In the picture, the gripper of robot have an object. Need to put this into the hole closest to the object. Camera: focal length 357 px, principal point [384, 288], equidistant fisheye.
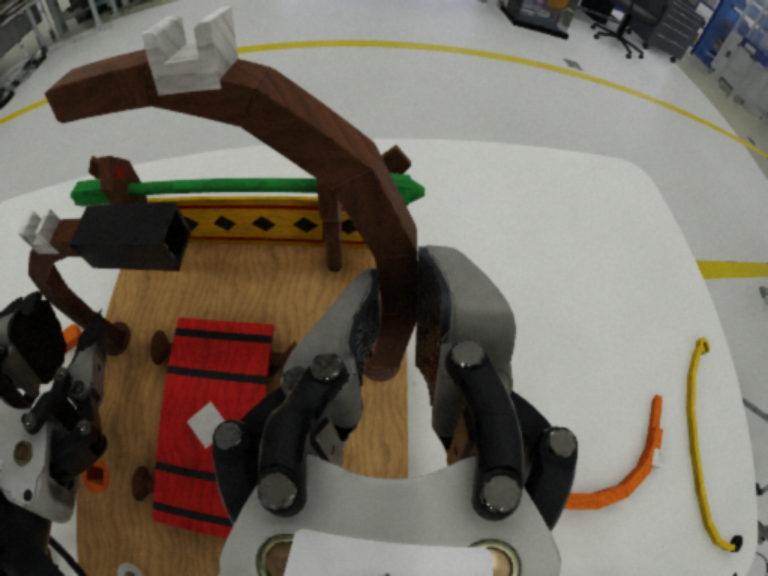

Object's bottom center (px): [385, 359]
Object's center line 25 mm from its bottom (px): [389, 342]
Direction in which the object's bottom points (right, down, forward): [-0.09, 0.52, 0.85]

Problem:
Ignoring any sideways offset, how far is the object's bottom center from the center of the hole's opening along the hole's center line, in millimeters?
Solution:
Unclear from this far: probably 13 to 37 mm. A closer look would help.
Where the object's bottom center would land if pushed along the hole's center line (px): [380, 372]
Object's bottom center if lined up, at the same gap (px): [384, 346]

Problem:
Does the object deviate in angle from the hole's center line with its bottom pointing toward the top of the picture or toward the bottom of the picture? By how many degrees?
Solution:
5° down

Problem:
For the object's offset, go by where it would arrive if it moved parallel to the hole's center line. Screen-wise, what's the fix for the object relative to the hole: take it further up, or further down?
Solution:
Take it further up on the screen.

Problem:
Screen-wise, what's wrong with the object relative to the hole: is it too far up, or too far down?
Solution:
It's too far down on the screen.

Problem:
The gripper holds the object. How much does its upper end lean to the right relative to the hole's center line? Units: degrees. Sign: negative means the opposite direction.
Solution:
0
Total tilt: 5°
